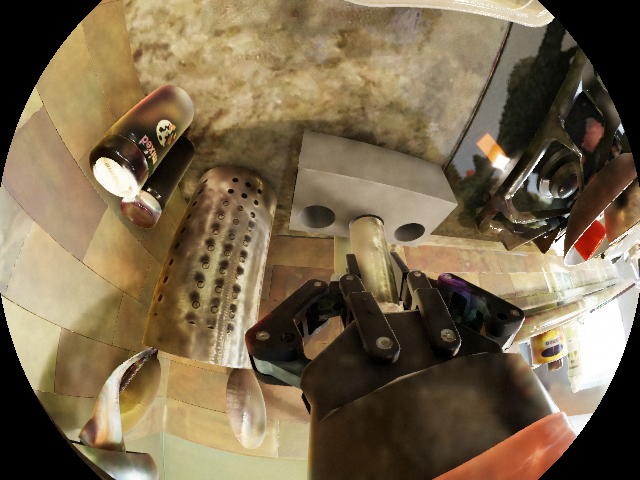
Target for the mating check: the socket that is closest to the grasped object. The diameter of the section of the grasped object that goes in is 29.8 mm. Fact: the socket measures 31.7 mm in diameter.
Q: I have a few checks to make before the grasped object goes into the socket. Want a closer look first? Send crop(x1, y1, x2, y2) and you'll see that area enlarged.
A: crop(310, 190, 470, 350)
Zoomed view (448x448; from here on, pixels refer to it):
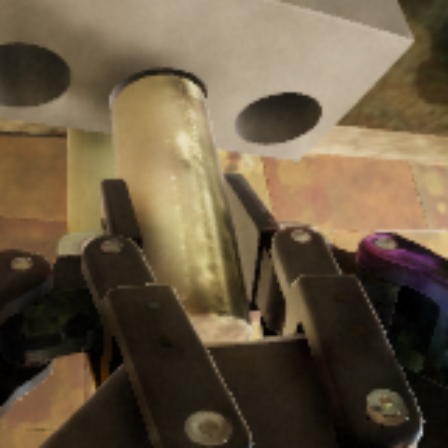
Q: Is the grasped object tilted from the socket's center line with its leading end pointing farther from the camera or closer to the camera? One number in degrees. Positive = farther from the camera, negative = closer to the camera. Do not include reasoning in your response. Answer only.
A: 10
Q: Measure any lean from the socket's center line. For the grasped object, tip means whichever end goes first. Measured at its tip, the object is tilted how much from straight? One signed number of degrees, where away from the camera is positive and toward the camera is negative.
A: +10°
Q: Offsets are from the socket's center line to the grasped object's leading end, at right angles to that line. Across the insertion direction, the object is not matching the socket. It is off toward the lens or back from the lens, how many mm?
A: Toward the lens, 4 mm.
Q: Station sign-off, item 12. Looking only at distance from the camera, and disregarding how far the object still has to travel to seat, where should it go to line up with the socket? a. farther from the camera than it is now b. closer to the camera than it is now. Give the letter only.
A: a
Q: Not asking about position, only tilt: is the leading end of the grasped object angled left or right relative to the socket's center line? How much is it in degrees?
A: Left, 3 degrees
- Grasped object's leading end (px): (158, 109)
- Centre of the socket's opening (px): (158, 99)
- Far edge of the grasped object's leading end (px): (162, 142)
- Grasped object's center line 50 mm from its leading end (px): (179, 244)
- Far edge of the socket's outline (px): (161, 126)
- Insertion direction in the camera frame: [0.03, -0.84, 0.54]
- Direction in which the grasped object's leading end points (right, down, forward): [0.03, -0.72, 0.69]
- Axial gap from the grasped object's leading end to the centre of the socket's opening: 7 mm
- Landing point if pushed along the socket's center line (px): (156, 91)
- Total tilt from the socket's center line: 11 degrees
